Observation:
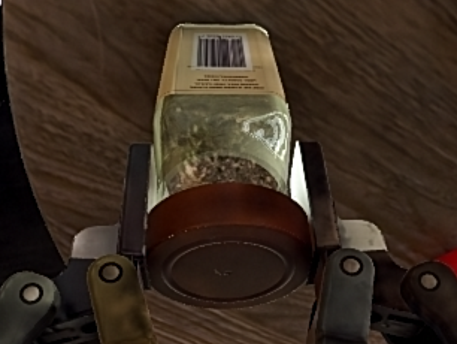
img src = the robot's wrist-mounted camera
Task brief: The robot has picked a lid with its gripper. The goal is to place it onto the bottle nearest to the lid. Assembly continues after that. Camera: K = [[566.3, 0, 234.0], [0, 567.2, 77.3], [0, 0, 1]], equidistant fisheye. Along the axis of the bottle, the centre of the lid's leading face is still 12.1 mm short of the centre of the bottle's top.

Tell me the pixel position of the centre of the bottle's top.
[223, 207]

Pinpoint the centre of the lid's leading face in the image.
[226, 234]

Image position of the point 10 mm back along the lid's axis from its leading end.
[228, 265]

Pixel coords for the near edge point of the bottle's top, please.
[220, 149]

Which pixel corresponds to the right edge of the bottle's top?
[290, 204]

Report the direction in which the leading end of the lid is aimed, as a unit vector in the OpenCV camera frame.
[-0.05, -0.65, 0.76]

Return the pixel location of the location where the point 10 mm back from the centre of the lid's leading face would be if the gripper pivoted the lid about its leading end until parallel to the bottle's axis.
[227, 258]

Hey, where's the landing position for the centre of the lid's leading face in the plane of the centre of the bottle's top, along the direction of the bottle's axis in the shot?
[225, 207]

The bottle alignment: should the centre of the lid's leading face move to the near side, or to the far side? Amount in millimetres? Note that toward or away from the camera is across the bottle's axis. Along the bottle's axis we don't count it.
0.1 mm to the near side

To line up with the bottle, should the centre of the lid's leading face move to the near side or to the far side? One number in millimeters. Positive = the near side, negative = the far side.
0.1

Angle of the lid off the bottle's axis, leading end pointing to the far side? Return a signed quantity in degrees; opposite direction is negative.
-17

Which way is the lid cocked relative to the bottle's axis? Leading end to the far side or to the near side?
Near side
